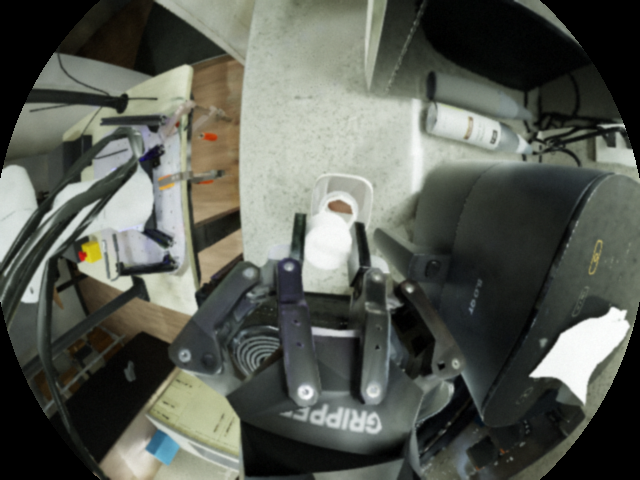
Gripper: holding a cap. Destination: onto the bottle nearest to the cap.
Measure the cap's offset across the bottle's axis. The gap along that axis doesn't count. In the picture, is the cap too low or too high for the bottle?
It's too low in the picture.
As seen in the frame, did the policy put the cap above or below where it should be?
Below
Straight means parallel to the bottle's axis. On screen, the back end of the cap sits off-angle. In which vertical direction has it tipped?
Down
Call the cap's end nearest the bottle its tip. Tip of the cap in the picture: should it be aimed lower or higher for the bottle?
lower
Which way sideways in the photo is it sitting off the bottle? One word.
left
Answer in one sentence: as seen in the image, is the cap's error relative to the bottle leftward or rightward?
Its error is leftward.
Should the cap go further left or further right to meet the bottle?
right
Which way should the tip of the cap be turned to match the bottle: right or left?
Right
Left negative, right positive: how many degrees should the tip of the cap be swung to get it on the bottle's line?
9.6°
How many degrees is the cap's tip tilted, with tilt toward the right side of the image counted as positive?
-9.6°
